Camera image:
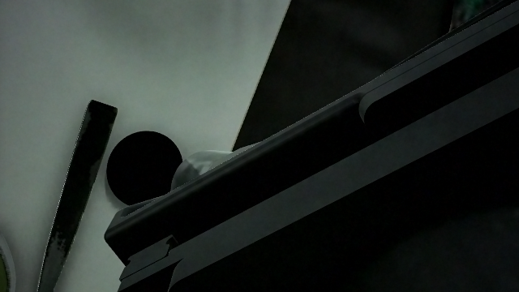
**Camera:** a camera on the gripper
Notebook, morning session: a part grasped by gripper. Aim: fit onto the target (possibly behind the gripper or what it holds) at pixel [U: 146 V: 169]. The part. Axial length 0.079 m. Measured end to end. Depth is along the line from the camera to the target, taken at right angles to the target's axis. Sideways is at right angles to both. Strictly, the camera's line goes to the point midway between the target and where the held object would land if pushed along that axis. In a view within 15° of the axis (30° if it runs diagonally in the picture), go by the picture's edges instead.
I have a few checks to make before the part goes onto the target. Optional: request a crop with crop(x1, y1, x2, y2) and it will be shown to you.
crop(50, 30, 300, 280)
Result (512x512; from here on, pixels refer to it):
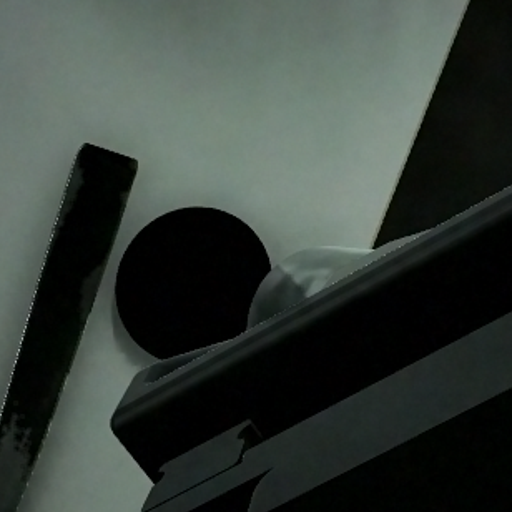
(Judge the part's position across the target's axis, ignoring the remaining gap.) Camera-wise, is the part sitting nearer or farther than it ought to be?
farther
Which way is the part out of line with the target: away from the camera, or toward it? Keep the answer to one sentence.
It is out of line away from the camera.
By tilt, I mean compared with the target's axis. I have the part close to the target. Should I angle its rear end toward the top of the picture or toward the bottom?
Bottom
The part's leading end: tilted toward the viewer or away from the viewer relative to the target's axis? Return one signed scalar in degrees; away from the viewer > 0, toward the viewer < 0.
3
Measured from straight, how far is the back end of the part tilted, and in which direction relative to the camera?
3°, toward the camera
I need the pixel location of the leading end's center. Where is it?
x=324, y=327
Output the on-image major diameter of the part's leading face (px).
163 px
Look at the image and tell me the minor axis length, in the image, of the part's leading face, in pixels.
148 px
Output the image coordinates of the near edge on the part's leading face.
x=254, y=294
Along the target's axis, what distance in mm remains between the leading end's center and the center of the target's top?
20.5 mm
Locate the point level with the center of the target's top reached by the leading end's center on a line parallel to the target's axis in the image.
x=284, y=309
